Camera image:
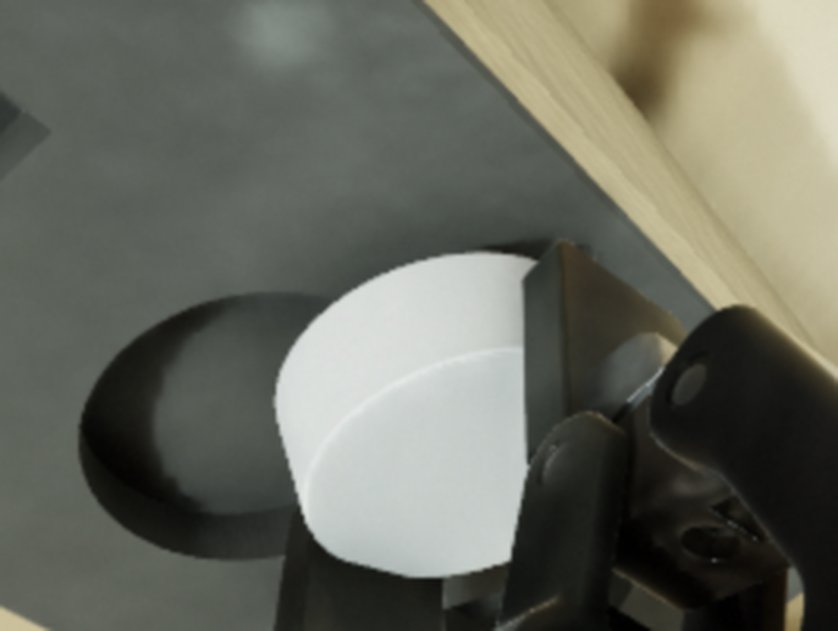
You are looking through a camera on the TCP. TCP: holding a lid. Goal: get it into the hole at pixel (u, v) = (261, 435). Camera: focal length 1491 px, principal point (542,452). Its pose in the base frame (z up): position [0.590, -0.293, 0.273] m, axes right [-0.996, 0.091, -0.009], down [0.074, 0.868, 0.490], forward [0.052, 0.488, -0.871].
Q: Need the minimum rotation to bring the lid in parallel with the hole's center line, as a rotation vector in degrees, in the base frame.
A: [8, 1, 2]

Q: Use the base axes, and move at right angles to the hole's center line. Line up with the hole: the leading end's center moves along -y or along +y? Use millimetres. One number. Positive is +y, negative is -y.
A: +10.0

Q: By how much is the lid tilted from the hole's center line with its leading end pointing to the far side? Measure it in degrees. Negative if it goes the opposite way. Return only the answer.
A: -9

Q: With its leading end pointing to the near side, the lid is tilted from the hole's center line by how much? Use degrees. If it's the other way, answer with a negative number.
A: +9

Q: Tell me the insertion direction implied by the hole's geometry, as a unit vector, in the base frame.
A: [0.27, -0.25, -0.93]

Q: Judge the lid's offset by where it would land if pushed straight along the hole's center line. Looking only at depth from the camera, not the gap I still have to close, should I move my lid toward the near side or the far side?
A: Toward the far side.

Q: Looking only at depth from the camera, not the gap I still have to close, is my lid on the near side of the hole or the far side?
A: It's on the near side.

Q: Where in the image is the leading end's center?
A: (442,377)

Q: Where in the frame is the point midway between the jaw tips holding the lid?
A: (478,414)

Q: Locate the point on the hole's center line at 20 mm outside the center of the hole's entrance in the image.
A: (284,537)

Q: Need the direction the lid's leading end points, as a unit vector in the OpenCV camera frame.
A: [-0.30, -0.75, 0.59]

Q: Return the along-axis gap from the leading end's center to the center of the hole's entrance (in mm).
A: 7.6 mm

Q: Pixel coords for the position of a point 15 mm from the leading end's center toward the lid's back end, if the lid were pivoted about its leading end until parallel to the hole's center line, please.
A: (470,451)

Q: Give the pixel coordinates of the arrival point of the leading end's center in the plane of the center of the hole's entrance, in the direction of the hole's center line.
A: (429,342)

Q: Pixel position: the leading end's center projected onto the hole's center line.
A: (269,472)
